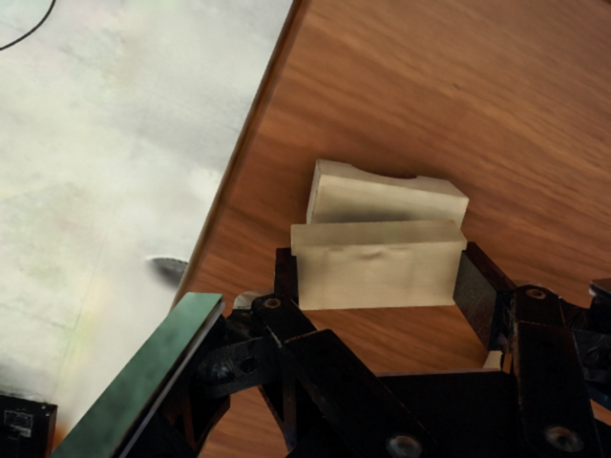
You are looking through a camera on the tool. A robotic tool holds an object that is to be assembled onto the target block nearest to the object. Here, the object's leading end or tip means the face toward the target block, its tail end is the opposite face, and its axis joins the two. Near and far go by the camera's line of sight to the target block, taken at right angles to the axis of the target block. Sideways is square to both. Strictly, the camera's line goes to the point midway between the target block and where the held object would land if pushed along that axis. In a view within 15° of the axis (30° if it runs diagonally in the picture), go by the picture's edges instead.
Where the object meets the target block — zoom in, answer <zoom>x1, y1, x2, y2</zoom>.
<zoom>190, 108, 540, 458</zoom>
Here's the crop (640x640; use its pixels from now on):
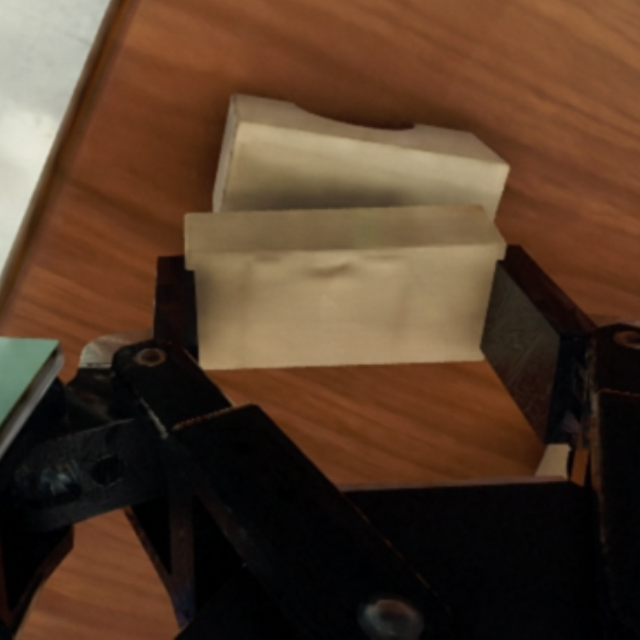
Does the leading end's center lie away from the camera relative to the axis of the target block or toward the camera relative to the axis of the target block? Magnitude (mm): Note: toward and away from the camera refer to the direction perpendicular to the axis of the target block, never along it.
away, 4 mm
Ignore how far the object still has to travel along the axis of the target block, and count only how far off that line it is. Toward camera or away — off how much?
4 mm away from the camera.
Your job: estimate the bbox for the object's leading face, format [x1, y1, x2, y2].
[184, 202, 483, 324]
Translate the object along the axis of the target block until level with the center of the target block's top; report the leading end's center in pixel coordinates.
[320, 239]
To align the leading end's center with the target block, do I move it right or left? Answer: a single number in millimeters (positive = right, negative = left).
12
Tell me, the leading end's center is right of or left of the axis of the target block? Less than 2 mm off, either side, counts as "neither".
left
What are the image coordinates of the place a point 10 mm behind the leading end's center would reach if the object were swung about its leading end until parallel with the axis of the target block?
[337, 286]
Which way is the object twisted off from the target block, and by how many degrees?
Counterclockwise, 11°
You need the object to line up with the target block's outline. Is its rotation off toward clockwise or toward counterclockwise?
It's off toward counterclockwise.
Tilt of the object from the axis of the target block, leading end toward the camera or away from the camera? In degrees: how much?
toward, 10 degrees
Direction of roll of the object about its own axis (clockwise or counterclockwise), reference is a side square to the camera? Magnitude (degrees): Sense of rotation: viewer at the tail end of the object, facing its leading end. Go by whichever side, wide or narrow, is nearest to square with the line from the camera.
clockwise, 16 degrees
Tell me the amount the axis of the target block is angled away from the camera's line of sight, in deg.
23 degrees
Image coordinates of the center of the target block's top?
[361, 203]
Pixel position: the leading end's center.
[330, 266]
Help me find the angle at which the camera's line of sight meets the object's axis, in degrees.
36 degrees
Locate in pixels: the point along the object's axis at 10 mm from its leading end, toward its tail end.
[337, 294]
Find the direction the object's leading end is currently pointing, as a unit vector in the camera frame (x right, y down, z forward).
[-0.03, -0.52, 0.86]
